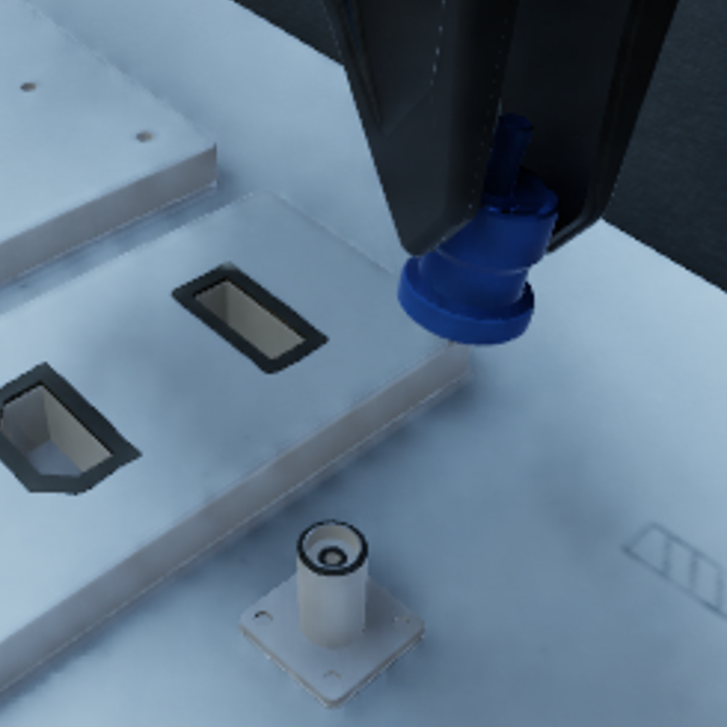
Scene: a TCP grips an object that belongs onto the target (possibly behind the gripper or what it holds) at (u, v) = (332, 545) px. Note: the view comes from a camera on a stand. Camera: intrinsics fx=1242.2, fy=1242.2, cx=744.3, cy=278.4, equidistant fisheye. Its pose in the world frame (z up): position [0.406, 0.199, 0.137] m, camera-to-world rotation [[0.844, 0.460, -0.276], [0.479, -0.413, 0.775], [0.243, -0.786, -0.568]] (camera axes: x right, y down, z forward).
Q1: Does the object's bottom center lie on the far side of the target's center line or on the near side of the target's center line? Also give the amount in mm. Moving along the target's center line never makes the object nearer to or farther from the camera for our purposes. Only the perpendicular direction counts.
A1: far side, 9.1 mm
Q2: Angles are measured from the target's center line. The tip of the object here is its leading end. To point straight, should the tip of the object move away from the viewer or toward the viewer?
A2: away
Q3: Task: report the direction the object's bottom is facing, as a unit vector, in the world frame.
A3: [-0.02, -0.18, -0.98]
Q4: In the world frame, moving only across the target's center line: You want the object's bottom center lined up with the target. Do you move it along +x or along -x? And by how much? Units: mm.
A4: -x, 4.0 mm
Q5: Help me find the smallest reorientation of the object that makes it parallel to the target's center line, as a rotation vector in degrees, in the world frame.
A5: [10, -1, 0]
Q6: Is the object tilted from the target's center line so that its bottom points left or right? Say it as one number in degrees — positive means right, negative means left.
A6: -7
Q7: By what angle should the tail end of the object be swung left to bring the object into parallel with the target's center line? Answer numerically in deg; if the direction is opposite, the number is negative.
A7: 7
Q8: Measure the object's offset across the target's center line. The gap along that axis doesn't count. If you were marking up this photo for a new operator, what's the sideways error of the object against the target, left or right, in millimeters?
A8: Right, 12.4 mm
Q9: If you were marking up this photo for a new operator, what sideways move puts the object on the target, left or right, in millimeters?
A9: Left, 12.4 mm
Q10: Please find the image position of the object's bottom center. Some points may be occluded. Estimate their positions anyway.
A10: (462, 308)
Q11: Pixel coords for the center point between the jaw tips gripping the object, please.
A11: (512, 235)
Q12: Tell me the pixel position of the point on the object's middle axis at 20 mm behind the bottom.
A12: (510, 141)
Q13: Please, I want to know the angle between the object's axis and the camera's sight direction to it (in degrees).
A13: 59°
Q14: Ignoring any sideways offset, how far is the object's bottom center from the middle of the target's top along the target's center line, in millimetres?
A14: 29.9 mm
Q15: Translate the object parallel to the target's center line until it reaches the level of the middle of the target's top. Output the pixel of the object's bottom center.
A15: (439, 497)
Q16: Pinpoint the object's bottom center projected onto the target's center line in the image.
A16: (338, 353)
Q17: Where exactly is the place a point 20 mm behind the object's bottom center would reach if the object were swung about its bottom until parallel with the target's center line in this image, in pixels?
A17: (485, 149)
